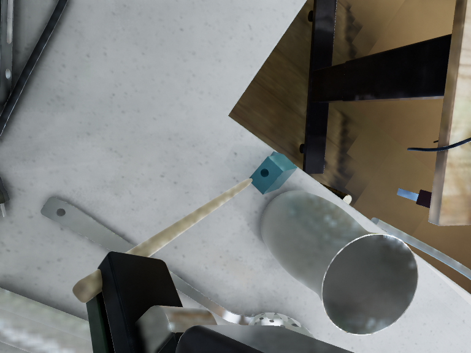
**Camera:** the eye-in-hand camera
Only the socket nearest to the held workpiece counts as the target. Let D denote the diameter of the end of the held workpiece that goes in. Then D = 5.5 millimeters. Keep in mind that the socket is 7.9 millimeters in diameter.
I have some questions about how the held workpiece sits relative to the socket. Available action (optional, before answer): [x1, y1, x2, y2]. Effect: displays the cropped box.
[200, 120, 300, 220]
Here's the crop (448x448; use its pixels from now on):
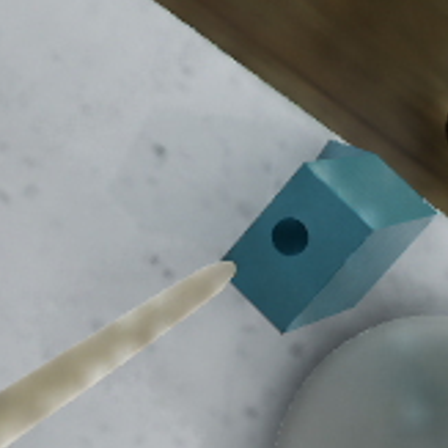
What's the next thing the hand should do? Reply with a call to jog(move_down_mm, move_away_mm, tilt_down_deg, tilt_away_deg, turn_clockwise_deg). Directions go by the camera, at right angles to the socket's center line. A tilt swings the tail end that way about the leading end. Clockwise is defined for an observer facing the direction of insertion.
jog(-3.0, 0.1, -5, 9, 0)
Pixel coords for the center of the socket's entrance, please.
x=290, y=237
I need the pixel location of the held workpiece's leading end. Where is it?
x=229, y=267
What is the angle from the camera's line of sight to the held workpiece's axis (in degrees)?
16 degrees
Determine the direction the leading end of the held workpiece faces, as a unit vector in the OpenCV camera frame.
[0.27, -0.14, 0.95]
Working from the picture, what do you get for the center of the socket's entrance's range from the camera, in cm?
33.6 cm
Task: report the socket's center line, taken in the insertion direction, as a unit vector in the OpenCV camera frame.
[0.42, -0.09, 0.90]
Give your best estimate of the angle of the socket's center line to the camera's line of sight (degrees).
21 degrees
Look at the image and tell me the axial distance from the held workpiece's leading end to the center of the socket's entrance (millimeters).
33.9 mm
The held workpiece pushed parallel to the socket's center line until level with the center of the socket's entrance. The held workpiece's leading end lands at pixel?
x=293, y=251
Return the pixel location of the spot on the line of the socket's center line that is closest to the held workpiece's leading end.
x=225, y=251
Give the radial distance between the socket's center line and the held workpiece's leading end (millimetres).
3.0 mm
